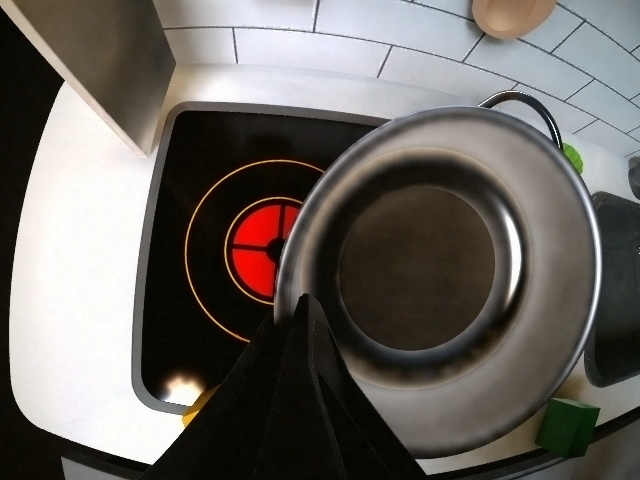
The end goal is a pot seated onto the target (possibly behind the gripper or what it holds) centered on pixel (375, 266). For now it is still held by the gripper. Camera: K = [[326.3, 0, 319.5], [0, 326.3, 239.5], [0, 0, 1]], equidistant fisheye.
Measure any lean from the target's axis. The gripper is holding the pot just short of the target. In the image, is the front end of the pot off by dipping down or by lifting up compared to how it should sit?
up
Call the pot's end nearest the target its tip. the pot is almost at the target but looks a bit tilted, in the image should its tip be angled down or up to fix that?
its tip should be angled down.
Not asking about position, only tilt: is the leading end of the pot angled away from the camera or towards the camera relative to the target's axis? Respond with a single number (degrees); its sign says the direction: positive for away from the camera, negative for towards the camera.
8
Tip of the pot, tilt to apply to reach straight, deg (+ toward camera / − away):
8°
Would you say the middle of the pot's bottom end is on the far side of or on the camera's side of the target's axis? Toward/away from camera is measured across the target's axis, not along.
far side
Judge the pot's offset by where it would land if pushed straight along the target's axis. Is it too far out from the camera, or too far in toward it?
Too far out from the camera, 8.4 mm.
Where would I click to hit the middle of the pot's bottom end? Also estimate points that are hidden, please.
[423, 273]
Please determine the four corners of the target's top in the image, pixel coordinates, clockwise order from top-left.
[177, 109], [534, 160], [535, 397], [141, 397]
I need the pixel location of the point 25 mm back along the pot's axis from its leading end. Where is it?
[443, 286]
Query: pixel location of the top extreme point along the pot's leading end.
[404, 168]
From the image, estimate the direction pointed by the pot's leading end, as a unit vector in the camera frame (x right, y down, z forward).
[-0.02, -0.11, 0.99]
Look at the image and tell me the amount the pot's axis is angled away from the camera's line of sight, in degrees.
23
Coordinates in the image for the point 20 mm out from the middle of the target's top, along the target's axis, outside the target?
[386, 262]
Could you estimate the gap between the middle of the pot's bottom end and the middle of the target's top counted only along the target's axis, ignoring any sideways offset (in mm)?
42.8
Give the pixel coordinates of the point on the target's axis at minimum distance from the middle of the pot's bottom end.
[402, 257]
